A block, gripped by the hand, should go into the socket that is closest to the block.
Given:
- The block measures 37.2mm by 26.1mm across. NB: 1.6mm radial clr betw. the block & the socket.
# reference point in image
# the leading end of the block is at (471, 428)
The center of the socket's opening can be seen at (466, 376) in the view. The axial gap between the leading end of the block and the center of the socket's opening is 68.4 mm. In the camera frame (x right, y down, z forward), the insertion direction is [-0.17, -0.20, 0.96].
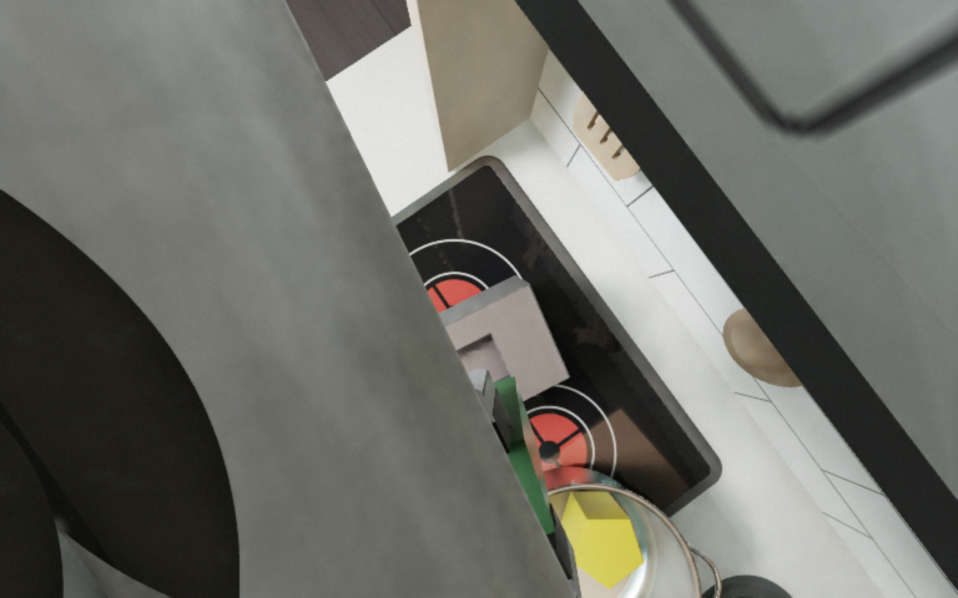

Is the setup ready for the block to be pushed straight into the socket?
Not yet. Tilt the block's back end 11° to the right and 5° further from the camera, pivoting on its leading end. Roll it 7° anticlockwise, as seen from its back end. Move the block 4.6 mm to the right and 12.5 mm further from the camera. Then push it straight in.
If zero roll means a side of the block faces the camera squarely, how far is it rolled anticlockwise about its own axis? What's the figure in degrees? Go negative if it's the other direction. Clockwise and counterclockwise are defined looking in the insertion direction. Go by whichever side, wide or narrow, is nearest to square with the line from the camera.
23
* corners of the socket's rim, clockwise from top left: (416, 370), (490, 332), (514, 381), (443, 418)
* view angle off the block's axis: 29°
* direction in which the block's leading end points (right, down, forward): [0.03, -0.19, 0.98]
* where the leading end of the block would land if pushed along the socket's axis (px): (450, 356)
